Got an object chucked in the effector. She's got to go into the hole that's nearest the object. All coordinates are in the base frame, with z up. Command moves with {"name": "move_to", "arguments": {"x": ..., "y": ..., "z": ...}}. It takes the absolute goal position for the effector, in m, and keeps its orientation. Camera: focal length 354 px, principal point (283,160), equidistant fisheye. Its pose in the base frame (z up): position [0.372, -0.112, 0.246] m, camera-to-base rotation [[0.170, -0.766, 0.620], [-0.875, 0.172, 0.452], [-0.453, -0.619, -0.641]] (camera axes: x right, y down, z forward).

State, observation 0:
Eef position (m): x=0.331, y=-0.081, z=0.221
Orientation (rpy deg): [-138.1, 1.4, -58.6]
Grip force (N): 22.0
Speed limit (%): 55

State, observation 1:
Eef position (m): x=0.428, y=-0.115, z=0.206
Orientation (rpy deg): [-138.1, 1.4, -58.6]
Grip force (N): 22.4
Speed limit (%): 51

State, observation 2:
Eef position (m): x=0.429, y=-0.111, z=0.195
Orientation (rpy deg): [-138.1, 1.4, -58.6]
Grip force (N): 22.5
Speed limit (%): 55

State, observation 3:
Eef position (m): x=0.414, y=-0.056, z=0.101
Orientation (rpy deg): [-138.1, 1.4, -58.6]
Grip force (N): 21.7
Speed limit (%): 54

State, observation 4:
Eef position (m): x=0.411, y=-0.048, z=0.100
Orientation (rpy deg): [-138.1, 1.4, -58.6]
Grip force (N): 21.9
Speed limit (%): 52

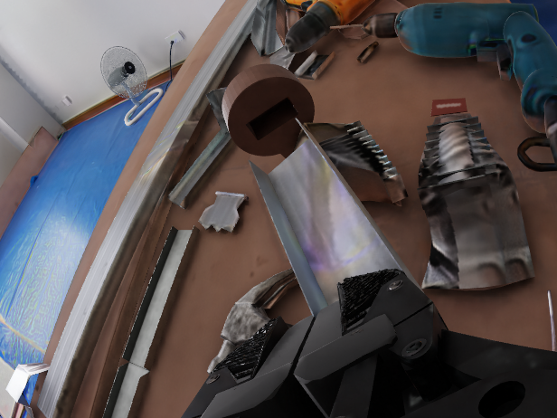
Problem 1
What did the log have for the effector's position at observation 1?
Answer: x=0.428, y=-0.115, z=0.206
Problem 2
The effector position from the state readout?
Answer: x=0.411, y=-0.048, z=0.100
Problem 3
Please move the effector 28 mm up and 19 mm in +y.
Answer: {"name": "move_to", "arguments": {"x": 0.411, "y": -0.029, "z": 0.128}}
